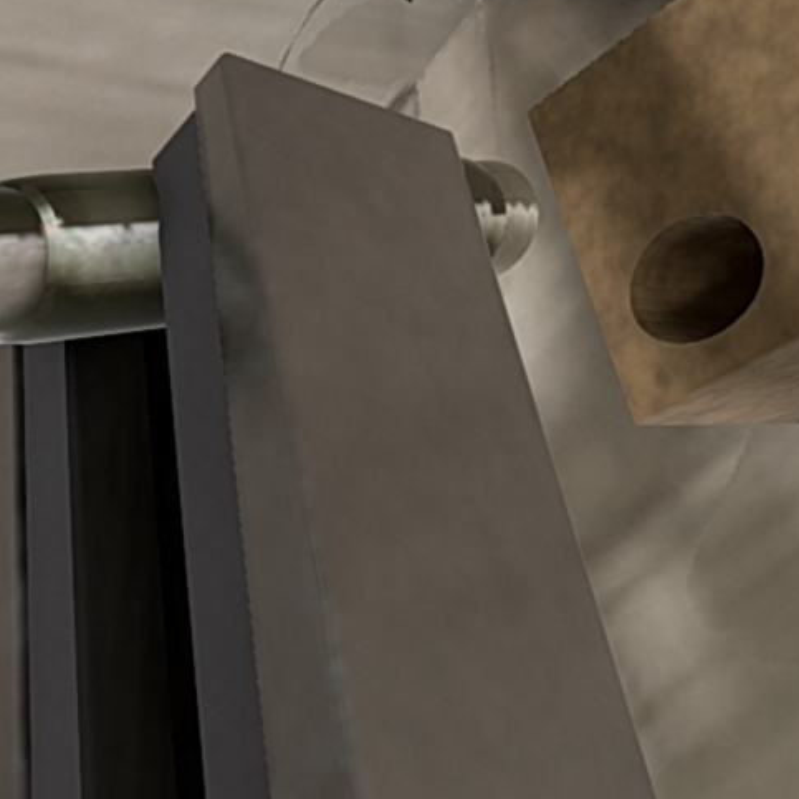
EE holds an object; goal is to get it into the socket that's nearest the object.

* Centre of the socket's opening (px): [693, 278]
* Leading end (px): [481, 221]
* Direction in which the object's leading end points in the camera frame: [0.72, -0.07, 0.69]
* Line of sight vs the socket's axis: 37°
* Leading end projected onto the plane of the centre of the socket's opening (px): [662, 242]
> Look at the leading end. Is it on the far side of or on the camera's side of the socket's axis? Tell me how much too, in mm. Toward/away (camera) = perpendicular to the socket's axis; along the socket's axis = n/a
4.7 mm to the far side
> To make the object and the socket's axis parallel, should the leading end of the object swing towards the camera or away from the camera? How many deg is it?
4° towards
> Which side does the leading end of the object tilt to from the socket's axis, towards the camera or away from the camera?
Away
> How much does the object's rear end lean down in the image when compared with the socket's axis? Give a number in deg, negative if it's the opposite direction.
8
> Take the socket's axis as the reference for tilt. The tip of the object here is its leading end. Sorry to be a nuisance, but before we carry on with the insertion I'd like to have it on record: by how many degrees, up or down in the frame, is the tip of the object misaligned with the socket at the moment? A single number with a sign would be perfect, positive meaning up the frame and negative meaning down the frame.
+8°
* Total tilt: 9°
